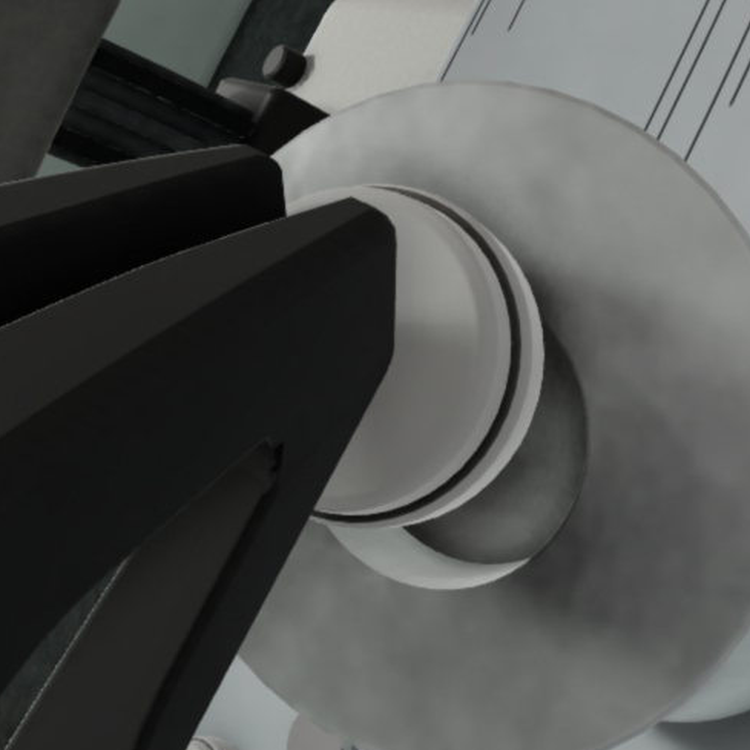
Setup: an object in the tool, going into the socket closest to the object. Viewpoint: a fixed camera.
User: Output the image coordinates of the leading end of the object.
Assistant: (381, 359)
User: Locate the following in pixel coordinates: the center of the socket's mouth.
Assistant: (432, 433)
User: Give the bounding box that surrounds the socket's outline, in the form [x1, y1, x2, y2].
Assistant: [296, 274, 588, 589]
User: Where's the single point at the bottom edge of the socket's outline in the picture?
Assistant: (434, 589)
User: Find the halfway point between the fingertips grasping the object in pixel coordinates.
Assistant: (328, 246)
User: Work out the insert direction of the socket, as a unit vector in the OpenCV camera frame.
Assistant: [0.50, -0.12, 0.85]
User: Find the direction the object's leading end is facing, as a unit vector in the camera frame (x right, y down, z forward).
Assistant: [0.46, -0.03, 0.89]
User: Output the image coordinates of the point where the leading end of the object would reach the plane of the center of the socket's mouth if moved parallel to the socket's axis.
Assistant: (414, 362)
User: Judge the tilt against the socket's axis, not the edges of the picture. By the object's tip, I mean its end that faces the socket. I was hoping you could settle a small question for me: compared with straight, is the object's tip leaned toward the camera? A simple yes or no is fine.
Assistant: No
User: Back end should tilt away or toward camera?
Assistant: away
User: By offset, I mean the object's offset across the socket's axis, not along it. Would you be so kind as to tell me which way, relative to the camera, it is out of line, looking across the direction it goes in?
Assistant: Away from the camera
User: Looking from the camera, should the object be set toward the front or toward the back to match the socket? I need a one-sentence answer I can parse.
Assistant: It should be set toward the front.
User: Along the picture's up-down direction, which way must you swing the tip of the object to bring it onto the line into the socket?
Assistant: Upward
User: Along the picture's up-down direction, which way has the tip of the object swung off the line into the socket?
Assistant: Downward
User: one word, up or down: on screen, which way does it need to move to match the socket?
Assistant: down
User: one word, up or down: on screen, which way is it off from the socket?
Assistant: up
